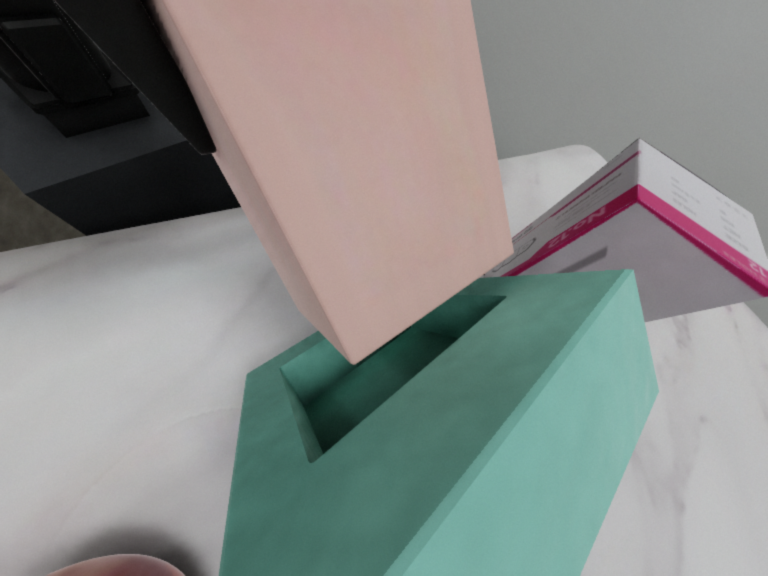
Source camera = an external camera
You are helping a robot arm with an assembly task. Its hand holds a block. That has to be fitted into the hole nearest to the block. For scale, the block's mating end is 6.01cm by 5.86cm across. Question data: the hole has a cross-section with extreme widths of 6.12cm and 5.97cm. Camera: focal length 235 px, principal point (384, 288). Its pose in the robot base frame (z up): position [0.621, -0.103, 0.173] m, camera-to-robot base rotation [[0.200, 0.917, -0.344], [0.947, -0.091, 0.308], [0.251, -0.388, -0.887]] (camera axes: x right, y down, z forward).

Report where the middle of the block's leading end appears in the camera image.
(390, 286)

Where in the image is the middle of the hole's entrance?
(374, 337)

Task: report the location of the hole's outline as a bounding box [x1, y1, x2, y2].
[279, 293, 508, 469]

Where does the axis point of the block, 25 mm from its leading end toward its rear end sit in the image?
(365, 220)

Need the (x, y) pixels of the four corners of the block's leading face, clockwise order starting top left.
(299, 311), (406, 253), (515, 253), (352, 369)

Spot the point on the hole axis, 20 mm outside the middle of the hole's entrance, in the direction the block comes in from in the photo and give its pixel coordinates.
(347, 284)

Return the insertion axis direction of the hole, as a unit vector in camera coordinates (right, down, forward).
[0.41, 0.89, 0.21]

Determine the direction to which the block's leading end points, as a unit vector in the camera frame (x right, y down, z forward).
[0.35, 0.88, 0.33]

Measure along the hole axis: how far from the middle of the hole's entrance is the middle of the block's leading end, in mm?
11 mm

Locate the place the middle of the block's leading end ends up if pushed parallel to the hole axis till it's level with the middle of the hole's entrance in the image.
(403, 313)

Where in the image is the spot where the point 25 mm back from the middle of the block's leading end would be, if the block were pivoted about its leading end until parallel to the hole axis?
(361, 222)

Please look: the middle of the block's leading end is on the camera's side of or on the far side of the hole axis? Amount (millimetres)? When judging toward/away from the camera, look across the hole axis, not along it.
9 mm to the far side

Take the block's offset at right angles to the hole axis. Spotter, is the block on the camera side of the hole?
No

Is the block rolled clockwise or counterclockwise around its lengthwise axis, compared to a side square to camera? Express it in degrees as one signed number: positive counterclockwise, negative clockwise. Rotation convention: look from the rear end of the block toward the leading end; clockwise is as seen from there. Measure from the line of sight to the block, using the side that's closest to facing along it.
+27

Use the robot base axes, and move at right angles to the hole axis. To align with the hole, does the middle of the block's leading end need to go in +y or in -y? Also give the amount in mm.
13 mm -y

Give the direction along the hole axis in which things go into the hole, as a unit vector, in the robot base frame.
[0.82, 0.38, -0.43]

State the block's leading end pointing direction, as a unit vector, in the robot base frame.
[0.76, 0.35, -0.55]

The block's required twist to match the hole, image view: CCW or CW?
CCW

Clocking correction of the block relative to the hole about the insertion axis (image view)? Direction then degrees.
CCW 2 deg

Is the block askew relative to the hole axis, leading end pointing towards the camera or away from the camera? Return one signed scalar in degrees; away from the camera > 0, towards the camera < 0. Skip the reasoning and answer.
+7

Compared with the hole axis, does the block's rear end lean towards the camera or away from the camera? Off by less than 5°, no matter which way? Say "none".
Towards

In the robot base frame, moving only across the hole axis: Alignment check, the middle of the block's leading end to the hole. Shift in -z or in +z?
+z

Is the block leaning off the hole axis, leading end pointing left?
Yes

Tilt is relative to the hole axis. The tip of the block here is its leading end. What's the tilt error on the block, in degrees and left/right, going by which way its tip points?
3° left

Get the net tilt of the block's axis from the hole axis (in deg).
8

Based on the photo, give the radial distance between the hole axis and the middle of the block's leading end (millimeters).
16
